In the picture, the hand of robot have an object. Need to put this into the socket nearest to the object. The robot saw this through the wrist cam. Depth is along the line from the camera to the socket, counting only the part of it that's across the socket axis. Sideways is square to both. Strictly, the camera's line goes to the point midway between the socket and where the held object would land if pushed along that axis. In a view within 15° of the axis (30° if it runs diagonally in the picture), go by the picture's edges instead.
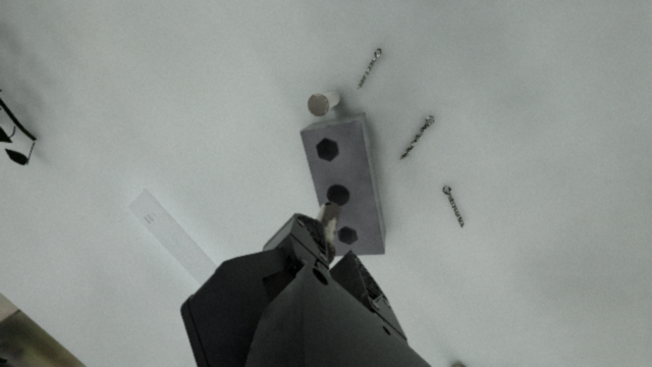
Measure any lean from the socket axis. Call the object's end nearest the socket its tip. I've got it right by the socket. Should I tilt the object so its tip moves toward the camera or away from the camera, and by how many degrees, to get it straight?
Tip toward the camera, 3.9°
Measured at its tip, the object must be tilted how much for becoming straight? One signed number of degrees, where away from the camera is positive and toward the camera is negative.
-3.9°
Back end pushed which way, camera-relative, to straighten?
Away from the camera.
